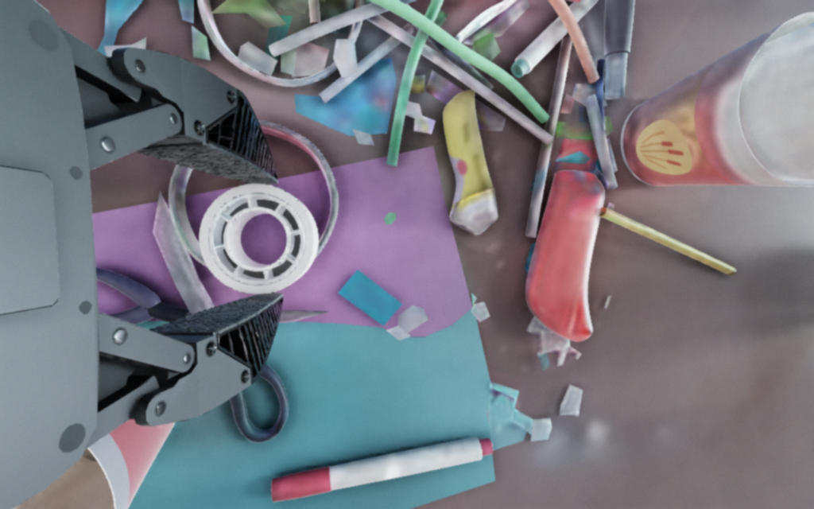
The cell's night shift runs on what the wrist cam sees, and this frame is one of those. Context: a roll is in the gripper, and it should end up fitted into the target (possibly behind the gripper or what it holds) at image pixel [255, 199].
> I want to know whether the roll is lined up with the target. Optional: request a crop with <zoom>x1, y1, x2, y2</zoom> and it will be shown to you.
<zoom>130, 100, 480, 450</zoom>
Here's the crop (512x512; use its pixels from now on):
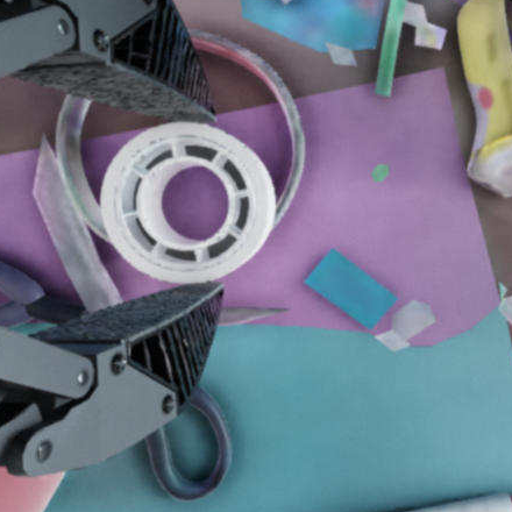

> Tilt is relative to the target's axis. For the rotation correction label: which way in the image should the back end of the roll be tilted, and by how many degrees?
Right, 3.0°

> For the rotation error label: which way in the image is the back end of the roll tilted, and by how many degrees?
Left, 3.0°

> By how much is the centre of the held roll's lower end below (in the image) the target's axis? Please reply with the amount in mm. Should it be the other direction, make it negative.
21.3

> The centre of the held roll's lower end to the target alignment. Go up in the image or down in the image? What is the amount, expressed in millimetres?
21.3 mm up

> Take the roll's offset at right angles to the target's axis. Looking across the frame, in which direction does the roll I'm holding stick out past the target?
To the right.

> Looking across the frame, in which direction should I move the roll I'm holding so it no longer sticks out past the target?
To the left.
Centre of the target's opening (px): [183, 145]
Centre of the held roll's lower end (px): [200, 203]

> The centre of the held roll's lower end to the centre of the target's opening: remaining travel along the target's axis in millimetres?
Hard to tell from nearly end-on: roughly 1 to 24 mm. A look from the side would settle it.
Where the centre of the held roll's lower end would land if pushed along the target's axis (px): [204, 203]
